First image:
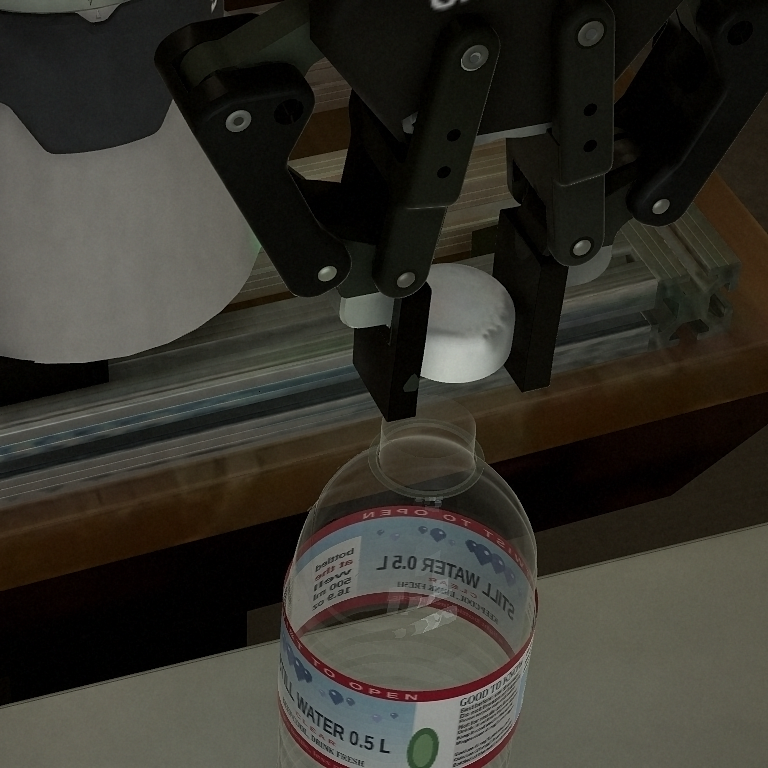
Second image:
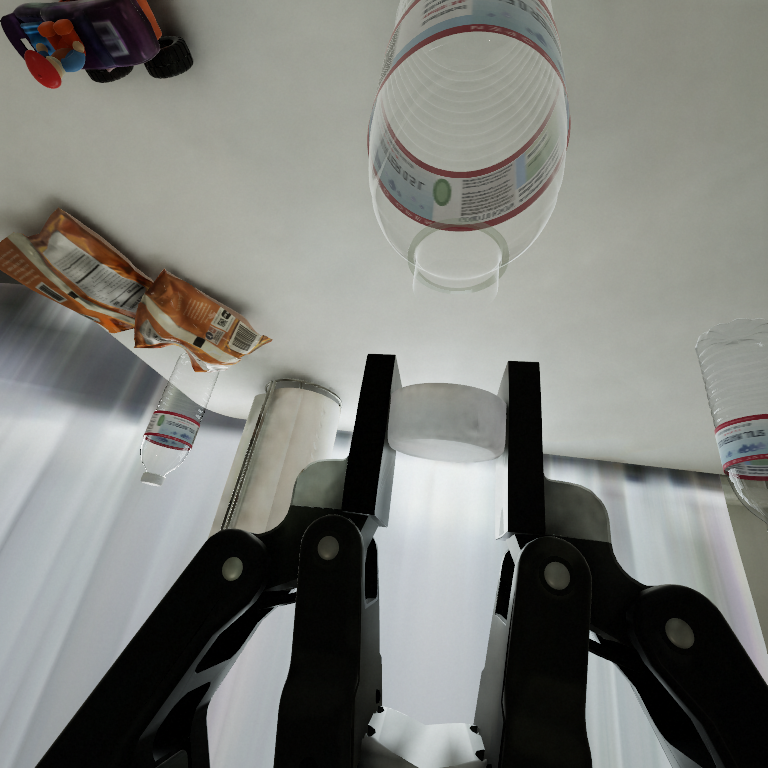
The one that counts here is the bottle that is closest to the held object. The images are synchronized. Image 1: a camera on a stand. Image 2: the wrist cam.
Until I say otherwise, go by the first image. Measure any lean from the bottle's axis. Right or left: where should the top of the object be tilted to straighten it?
left

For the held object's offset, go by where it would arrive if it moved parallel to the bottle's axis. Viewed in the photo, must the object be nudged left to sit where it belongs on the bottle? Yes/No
Yes

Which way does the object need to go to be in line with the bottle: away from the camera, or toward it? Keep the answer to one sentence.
It needs to go away from the camera.

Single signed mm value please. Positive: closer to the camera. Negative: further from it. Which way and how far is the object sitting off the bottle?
4.8

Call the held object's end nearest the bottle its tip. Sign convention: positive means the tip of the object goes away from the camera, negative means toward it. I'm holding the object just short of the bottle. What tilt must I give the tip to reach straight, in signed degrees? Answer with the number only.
-4.7

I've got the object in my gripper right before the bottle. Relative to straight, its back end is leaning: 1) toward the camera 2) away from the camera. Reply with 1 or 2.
1
